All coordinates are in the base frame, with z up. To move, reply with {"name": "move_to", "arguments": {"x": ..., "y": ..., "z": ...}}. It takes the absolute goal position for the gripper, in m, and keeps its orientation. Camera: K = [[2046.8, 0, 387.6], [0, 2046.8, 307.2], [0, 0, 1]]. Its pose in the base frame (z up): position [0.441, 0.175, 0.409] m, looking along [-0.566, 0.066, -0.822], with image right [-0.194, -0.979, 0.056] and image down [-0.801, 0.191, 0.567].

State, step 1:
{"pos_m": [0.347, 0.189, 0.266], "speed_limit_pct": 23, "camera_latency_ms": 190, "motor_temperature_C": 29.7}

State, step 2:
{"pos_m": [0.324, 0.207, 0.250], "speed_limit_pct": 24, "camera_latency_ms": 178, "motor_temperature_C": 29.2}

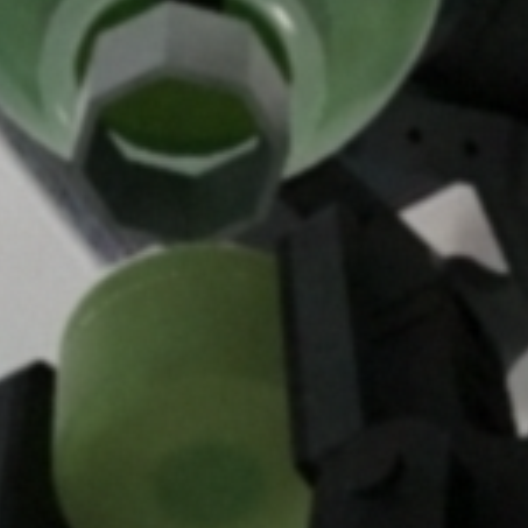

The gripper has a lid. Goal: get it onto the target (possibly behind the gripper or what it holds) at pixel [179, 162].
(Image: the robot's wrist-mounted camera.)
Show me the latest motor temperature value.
29.2 C

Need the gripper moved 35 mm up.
{"name": "move_to", "arguments": {"x": 0.324, "y": 0.207, "z": 0.285}}

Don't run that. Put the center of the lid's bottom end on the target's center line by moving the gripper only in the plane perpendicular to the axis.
{"name": "move_to", "arguments": {"x": 0.332, "y": 0.209, "z": 0.250}}
